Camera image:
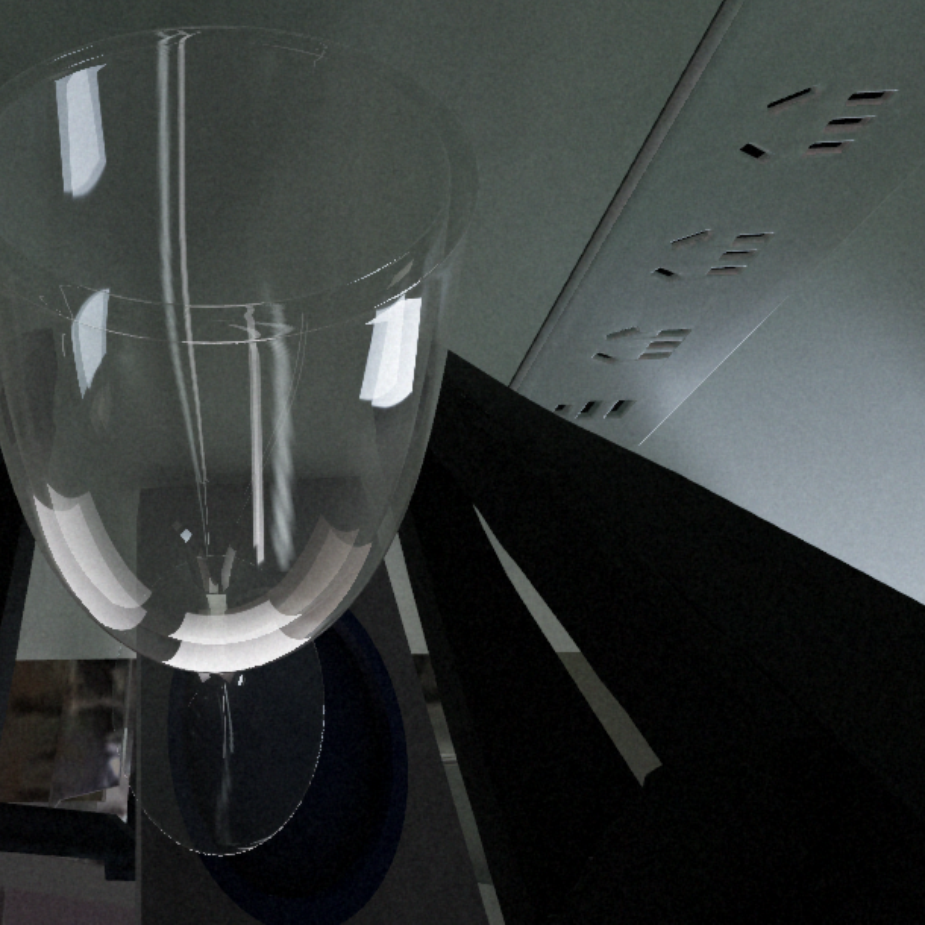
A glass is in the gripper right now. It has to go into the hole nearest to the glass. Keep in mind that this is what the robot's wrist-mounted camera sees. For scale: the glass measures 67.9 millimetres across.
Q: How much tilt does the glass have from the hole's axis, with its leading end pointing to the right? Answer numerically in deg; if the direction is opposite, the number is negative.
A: 8
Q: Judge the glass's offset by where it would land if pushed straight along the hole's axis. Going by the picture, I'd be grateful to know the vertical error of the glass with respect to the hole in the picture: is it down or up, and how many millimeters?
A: Up, 7.6 mm
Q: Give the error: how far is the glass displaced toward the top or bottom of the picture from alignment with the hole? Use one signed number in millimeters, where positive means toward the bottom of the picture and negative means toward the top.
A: -7.6 mm
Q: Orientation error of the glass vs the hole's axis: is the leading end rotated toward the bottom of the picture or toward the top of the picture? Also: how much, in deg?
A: 5° down
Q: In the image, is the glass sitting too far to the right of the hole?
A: No
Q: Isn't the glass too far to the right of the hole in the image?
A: No
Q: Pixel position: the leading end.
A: (217,682)
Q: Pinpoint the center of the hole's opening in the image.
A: (287,720)
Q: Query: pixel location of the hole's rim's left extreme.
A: (182,718)
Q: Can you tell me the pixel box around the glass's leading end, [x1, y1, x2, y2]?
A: [113, 557, 323, 855]
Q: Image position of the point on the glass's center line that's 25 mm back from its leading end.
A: (217,660)
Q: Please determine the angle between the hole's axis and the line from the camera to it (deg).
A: 14
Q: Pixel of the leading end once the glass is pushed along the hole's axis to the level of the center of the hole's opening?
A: (214,686)
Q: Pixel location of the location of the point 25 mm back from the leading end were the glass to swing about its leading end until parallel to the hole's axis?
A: (229,670)
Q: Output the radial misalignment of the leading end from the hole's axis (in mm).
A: 24.9
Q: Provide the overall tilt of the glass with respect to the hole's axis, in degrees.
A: 9
